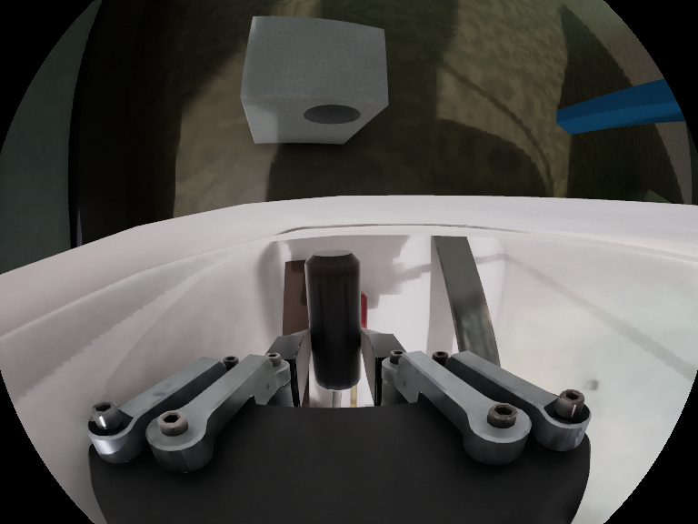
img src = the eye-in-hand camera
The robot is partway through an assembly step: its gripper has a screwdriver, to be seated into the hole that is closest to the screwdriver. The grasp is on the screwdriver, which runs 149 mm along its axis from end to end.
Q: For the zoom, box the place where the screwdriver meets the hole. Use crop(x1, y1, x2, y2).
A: crop(130, 30, 520, 420)
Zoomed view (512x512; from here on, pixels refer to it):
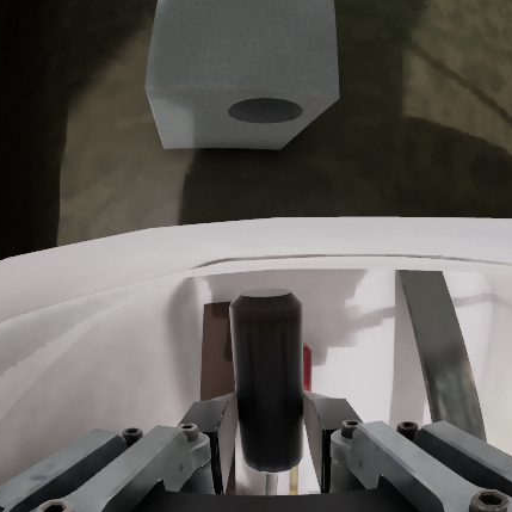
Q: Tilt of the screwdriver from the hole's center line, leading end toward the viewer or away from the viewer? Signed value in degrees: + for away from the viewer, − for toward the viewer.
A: 1
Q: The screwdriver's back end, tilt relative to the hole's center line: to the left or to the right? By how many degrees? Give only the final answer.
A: 0 deg
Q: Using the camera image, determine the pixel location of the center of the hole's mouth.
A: (265,111)
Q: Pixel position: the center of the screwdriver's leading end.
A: (266,291)
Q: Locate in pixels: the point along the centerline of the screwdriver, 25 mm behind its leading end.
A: (267,355)
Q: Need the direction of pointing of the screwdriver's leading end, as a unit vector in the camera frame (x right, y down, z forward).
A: [-0.01, -0.98, -0.20]
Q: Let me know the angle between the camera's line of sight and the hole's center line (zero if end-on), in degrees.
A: 69 deg
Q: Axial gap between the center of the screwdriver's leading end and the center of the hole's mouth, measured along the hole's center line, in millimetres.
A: 68.9 mm
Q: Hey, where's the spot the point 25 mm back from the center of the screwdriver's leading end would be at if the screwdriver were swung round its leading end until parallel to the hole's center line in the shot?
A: (267,354)
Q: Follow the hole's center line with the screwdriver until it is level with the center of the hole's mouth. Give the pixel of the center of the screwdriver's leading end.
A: (265,110)
